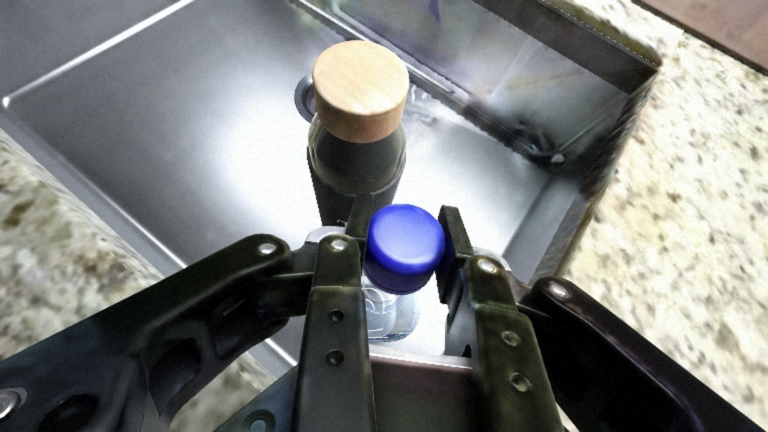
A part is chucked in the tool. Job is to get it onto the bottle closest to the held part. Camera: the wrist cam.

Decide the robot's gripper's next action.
Swing the part's rear end 12 deg down in the image, pivoting on its bottom. Shift the part 1.4 mm left and 2.4 mm down in the image. Then slide it straight on.

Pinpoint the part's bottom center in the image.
[397, 259]

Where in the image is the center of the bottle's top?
[384, 280]

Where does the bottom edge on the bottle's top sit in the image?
[384, 304]

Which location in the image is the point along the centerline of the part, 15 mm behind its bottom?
[403, 242]

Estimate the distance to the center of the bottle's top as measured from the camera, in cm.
16.6 cm

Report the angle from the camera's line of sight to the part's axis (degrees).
27

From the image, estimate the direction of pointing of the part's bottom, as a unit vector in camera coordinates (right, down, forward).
[-0.11, 0.55, 0.83]

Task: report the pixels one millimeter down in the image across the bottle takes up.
1.9

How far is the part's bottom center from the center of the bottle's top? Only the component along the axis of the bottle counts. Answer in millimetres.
Unclear from nearly end-on: probably 27 to 45 mm. A side view would settle it.

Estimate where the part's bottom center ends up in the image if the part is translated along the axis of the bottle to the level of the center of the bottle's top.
[386, 275]
